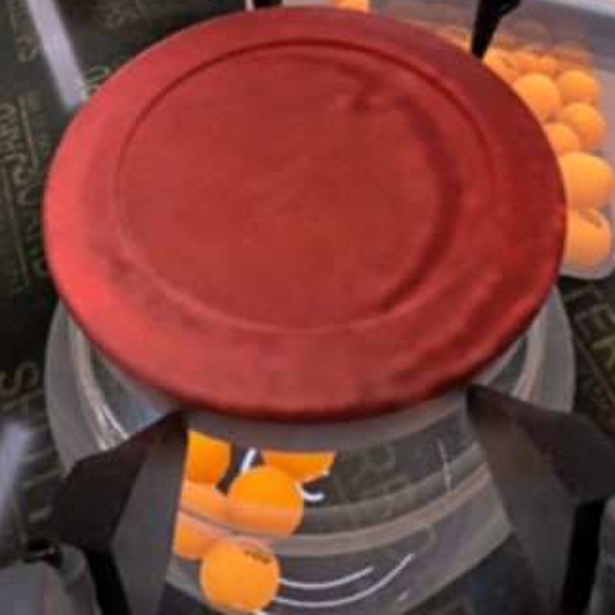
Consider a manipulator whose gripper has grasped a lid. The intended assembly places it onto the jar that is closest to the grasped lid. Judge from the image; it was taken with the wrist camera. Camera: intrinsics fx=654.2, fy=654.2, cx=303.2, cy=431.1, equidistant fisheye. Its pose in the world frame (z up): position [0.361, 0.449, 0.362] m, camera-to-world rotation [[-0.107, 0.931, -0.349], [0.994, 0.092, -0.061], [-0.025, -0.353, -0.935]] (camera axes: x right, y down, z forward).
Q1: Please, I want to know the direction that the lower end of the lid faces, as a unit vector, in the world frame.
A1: [-0.07, -0.02, -1.00]

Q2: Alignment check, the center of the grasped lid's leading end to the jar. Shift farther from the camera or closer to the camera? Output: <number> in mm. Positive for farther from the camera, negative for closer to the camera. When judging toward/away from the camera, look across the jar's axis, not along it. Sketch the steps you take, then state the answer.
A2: Lower end at [304, 214], jar at [306, 278]
Gap along the axis ≈ 17.9 mm
Pushed straight on, it lands at [306, 254]
Its miss has a component of 24.3 px farther from the camera
Scale that way ≈ 2.88 px/mm
Offset = 24.3 / 2.88 = 8.4 mm
=> -8.4

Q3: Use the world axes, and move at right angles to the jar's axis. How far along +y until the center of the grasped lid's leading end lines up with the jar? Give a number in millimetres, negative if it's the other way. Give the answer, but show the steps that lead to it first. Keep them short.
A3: Move right ≈ -0.3 mm, along [-0.14, 0.99, 0.00]
Move farther from the camera ≈ -8.4 mm, along [-0.99, -0.14, 0.00]
y: -0.3 × 0.99 + -8.4 × -0.14 = 0.9 mm
=> +0.9

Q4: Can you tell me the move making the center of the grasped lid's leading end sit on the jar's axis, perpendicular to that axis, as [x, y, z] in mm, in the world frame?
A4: [8.4, 0.8, 0.0]

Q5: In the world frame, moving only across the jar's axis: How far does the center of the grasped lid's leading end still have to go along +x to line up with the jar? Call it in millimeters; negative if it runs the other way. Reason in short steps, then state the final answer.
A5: Move right ≈ -0.3 mm, along [-0.14, 0.99, 0.00]
Move farther from the camera ≈ -8.4 mm, along [-0.99, -0.14, 0.00]
x: -0.3 × -0.14 + -8.4 × -0.99 = 8.4 mm
=> +8.4

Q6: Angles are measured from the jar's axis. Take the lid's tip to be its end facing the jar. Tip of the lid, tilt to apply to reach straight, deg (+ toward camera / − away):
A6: 4°

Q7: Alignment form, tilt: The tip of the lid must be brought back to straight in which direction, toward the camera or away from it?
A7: The tip must be brought back 4° toward the camera.

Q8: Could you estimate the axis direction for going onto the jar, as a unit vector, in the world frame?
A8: [0.00, 0.00, -1.00]

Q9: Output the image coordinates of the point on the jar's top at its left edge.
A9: [69, 294]

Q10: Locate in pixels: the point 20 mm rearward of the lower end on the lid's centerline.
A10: [304, 166]

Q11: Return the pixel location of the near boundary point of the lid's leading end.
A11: [313, 453]

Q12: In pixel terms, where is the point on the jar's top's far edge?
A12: [299, 114]

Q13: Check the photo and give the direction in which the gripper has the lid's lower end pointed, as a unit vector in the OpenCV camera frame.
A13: [0.01, 0.29, 0.96]

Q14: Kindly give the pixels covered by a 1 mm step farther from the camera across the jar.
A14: 3.0

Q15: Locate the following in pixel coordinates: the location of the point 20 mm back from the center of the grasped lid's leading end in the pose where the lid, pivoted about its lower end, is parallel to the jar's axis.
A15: [302, 162]
